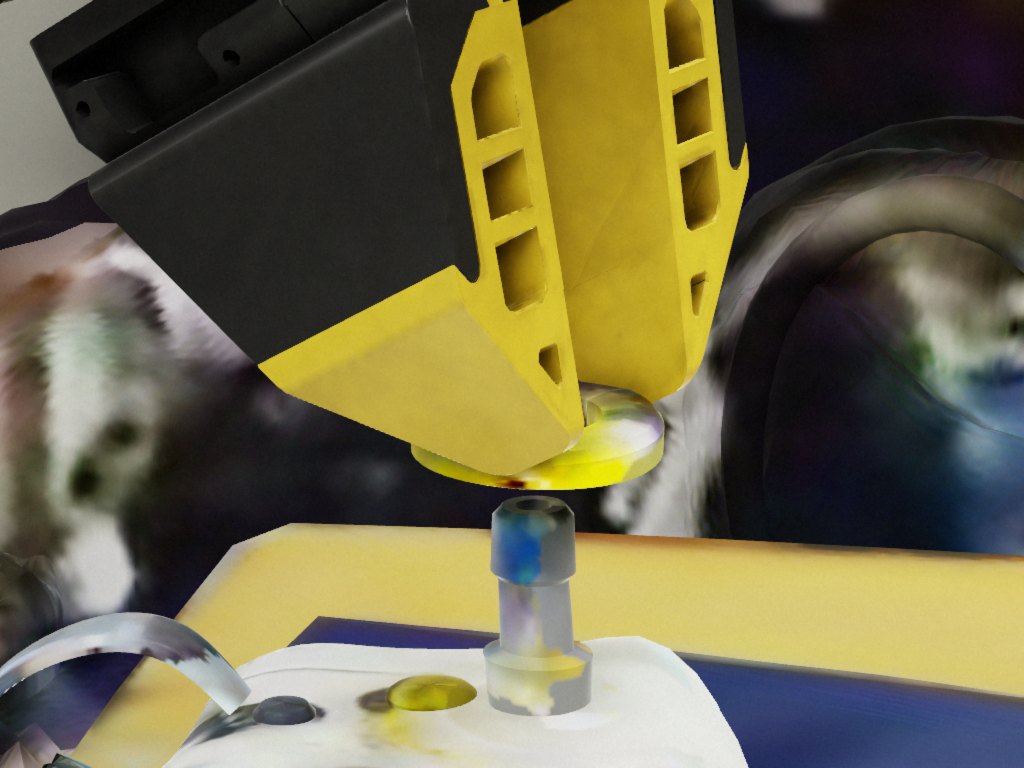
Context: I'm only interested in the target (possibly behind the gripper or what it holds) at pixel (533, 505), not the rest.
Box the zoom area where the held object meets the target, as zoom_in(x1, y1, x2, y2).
zoom_in(300, 220, 720, 640)
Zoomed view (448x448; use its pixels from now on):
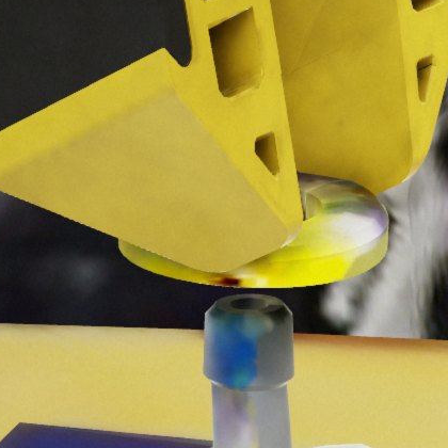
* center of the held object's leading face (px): [255, 245]
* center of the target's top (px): [249, 304]
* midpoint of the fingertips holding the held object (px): [322, 223]
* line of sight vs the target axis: 72 deg
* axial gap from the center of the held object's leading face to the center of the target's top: 9.3 mm
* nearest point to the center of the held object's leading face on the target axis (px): [248, 238]
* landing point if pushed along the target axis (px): [256, 311]
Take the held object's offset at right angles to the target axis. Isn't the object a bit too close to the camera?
Yes
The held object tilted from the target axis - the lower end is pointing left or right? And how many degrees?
1 deg left
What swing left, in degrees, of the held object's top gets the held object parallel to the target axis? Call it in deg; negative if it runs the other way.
1
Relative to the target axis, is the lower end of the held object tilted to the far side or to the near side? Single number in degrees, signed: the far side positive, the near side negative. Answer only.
1
